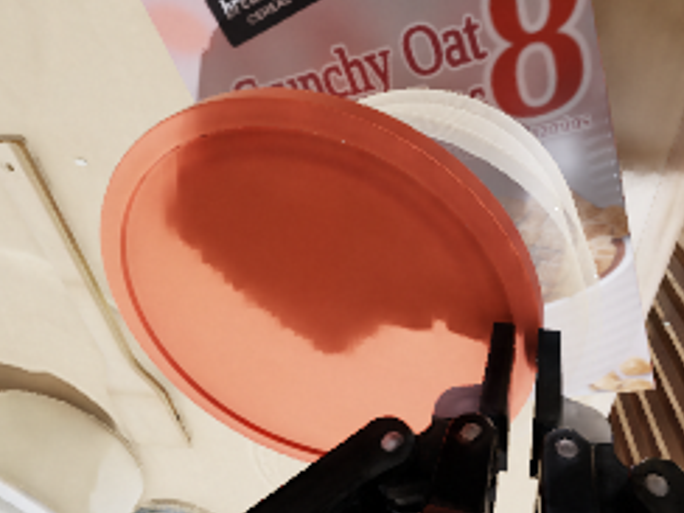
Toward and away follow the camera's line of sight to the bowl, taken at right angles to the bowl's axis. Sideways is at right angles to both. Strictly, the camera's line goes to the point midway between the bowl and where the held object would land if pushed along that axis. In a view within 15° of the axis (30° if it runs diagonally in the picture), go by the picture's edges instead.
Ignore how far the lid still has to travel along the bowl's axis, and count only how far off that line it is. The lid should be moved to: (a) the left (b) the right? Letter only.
b
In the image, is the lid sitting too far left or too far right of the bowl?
Left
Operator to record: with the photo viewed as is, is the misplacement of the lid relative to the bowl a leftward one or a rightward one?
Leftward
